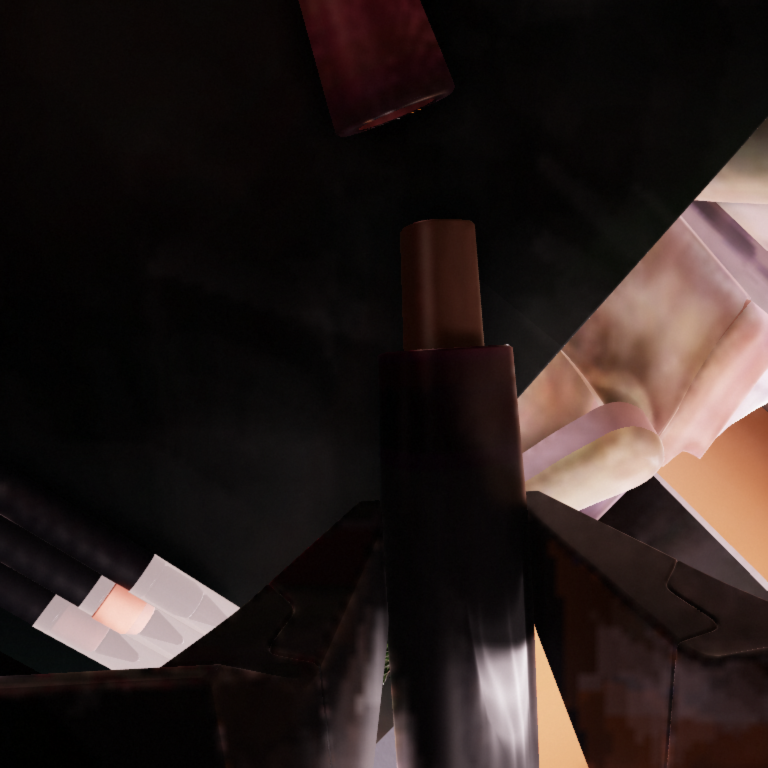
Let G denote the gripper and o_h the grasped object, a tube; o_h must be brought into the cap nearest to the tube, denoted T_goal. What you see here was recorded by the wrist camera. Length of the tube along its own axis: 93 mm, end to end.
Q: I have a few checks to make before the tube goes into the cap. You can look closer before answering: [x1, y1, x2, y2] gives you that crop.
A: [210, 30, 670, 490]
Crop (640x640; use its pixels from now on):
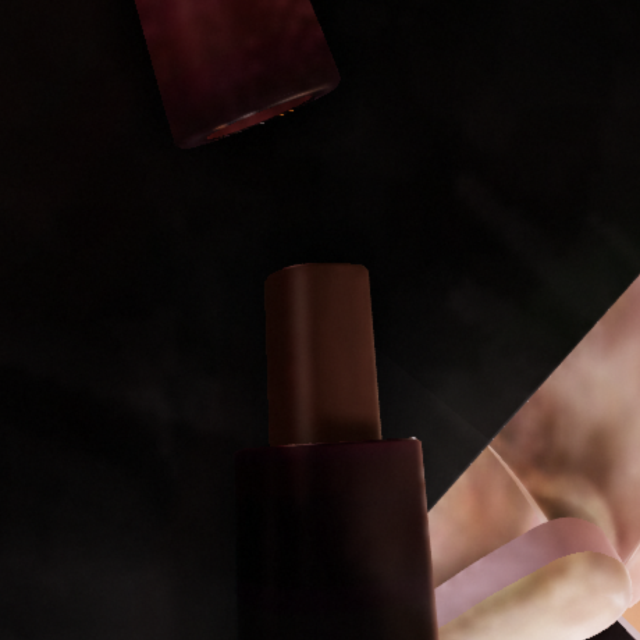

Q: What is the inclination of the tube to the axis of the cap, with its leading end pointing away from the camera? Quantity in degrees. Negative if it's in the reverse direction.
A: 17

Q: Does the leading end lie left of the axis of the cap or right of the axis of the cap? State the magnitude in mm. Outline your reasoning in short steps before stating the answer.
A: Leading end at (315, 272), cap at (258, 117)
Gap along the axis ≈ 17.5 mm
Pushed straight in, it lands at (262, 113)
Its miss has a component of 4.5 px right
Scale that way ≈ 9.38 px/mm
Offset = 4.5 / 9.38 = 0.5 mm
=> right, 0.5 mm

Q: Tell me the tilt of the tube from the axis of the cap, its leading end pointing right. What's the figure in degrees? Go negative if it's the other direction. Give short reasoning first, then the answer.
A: Leading end at (315, 272)
30 mm back along its center line: (331, 539)
If it were straight, that would be at (395, 509)
The difference has a component of 66.9 px left
At about 8.55 px/mm, that's 66.9 / 8.55 = 7.8 mm
Its tail end leans asin(7.8 / 30) = 15° that way, so its leading end points right
=> 15

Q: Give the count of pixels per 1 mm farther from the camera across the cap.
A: 0.8

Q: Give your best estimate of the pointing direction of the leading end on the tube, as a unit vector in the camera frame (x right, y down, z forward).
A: [-0.06, -1.00, -0.04]
